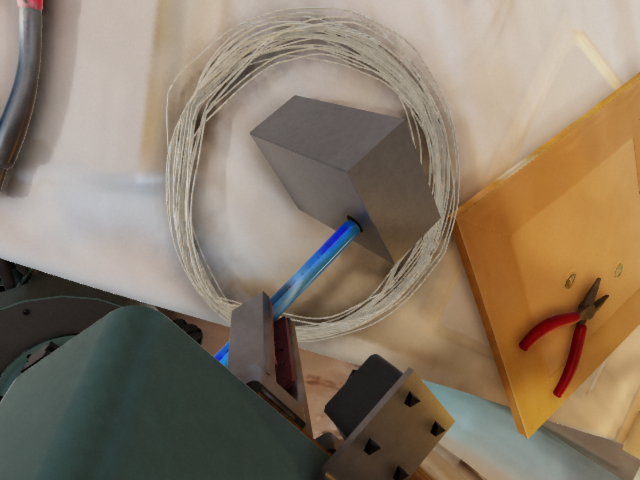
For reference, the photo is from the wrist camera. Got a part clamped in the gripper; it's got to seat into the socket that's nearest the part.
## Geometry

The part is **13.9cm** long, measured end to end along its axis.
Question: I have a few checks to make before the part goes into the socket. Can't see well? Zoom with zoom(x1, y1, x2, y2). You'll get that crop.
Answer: zoom(300, 180, 400, 280)
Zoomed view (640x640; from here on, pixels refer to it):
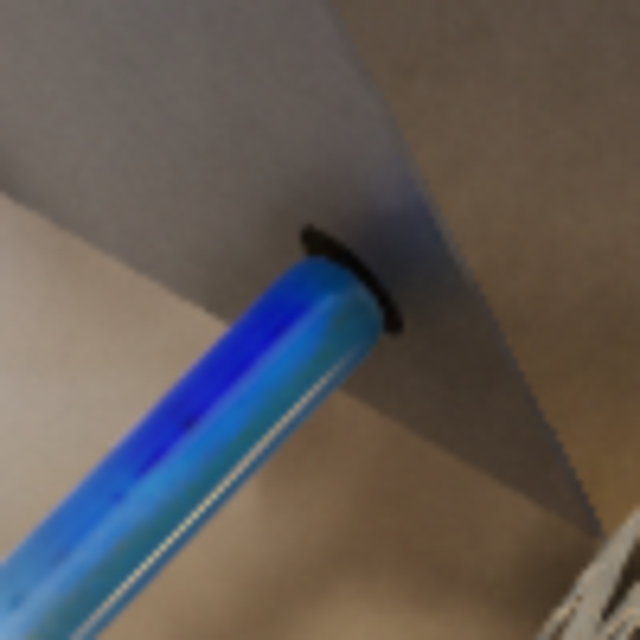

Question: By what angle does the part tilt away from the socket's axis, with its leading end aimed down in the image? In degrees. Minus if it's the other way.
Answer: -2

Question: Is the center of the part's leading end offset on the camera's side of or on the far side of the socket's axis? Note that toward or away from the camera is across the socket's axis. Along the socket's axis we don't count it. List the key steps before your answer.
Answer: Leading end at [353, 285], socket at [351, 281]
Gap along the axis ≈ 1.4 mm
Pushed straight in, it lands at [366, 273]
Its miss has a component of 16.1 px towards the camera
Scale that way ≈ 3.89 px/mm
Offset = 16.1 / 3.89 = 4.1 mm
So: camera's side

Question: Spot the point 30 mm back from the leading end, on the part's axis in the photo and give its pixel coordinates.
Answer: [81, 563]

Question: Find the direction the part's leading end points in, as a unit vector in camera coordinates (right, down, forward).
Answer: [0.69, -0.69, 0.22]

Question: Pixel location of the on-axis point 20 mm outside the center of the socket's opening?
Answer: [169, 455]

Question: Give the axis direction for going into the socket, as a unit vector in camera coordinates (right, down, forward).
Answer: [0.71, -0.67, 0.22]

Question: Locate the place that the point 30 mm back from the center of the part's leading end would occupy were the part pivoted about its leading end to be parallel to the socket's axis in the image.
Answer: [72, 554]
